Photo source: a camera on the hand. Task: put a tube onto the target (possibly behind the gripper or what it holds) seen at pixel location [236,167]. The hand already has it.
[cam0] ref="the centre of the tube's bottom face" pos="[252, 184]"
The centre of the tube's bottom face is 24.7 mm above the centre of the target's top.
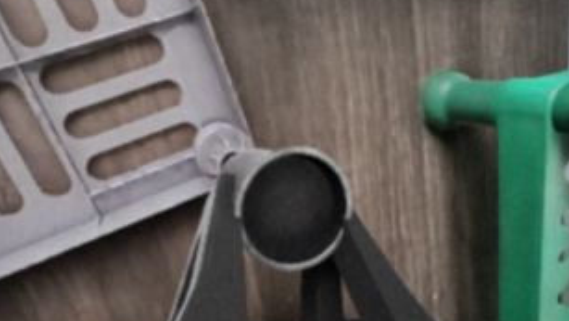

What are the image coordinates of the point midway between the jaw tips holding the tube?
[273, 192]
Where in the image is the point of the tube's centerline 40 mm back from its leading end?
[297, 210]
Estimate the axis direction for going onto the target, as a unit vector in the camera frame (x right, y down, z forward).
[-0.32, -0.23, 0.92]
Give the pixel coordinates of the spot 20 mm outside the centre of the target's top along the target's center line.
[247, 180]
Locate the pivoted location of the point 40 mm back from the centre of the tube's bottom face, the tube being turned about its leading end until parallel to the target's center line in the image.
[292, 231]
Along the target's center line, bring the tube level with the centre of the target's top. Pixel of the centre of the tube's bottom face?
[237, 167]
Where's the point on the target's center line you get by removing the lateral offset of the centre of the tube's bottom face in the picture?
[251, 184]
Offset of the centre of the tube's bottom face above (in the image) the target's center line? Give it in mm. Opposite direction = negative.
0
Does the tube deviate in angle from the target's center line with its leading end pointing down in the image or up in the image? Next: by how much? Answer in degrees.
Down, 7°
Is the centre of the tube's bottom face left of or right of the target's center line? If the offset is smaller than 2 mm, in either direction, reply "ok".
ok
